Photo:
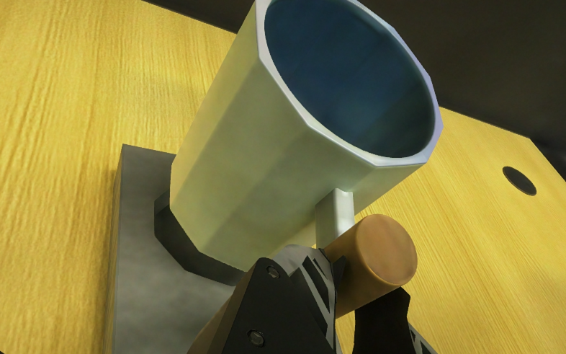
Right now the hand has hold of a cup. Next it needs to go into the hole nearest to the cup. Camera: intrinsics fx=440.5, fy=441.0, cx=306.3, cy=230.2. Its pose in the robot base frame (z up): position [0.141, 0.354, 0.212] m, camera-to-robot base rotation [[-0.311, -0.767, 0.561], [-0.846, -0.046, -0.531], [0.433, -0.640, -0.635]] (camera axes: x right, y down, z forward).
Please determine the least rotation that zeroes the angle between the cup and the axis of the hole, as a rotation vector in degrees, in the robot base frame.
[-1, 16, 0]

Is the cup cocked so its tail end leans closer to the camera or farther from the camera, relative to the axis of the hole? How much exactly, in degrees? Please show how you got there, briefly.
If it were straight, the cup would be seen about 50° from end-on
It's seen about 38° from end-on
Its tail end leans 50 - 38 = 12° closer to the camera, so its lower end points farther from the camera
Answer: closer, 12°

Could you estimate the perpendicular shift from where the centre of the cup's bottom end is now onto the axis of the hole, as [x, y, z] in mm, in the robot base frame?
[13.0, -4.3, 0.0]

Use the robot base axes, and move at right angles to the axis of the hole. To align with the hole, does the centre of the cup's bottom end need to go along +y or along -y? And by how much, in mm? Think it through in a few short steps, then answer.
Move right ≈ -3.1 mm, along [-0.52, -0.86, 0.00]
Move farther from the camera ≈ 13.4 mm, along [0.86, -0.52, 0.00]
y: -3.1 × -0.86 + 13.4 × -0.52 = -4.3 mm
Answer: -y, 4.3 mm

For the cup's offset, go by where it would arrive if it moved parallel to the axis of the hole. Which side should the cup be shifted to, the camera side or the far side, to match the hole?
The far side, 13.4 mm.

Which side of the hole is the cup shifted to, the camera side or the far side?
The camera side, 13.4 mm.

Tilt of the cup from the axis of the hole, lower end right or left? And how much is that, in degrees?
left, 8°

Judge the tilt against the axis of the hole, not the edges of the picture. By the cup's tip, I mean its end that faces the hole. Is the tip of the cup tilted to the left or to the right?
The tip is tilted to the left.
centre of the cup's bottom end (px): [243, 201]
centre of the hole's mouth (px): [224, 227]
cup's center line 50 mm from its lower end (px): [287, 149]
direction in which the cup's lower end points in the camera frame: [-0.51, 0.41, 0.76]
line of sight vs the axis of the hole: 46°
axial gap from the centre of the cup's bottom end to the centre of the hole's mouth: 37.0 mm
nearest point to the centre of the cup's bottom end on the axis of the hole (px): [245, 184]
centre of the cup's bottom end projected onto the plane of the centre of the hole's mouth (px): [222, 243]
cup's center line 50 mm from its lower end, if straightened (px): [280, 127]
